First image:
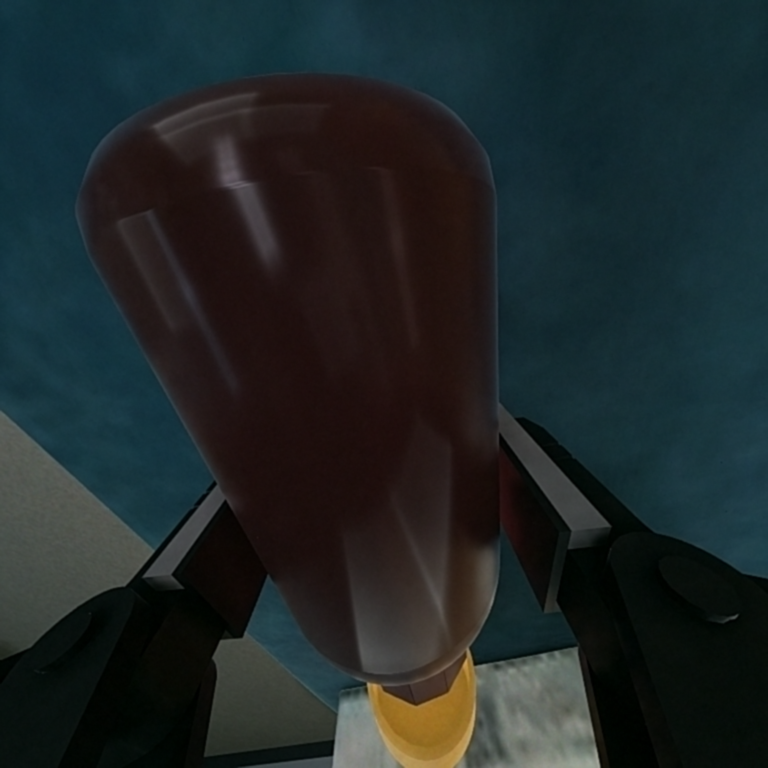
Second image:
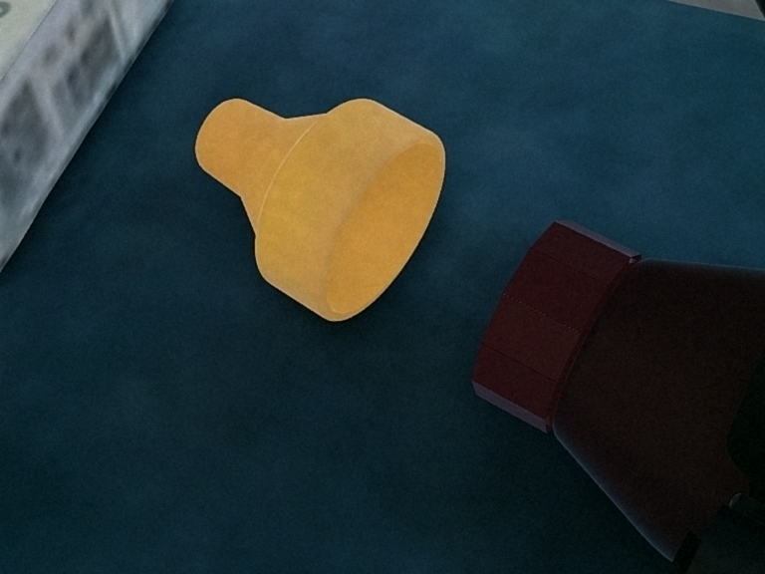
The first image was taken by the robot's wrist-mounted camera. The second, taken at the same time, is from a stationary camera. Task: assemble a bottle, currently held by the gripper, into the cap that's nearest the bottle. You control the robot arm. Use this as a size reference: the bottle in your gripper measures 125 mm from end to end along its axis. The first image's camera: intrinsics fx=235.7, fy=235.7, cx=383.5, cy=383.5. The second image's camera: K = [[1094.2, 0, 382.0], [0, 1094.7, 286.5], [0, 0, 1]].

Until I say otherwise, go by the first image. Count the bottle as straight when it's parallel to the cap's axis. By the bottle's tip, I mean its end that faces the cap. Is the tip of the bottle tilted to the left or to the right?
The tip is tilted to the right.
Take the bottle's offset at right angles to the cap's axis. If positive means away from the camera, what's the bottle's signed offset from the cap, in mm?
-1.5 mm
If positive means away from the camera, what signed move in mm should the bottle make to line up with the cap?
+1.5 mm
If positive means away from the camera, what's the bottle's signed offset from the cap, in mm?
-1.5 mm
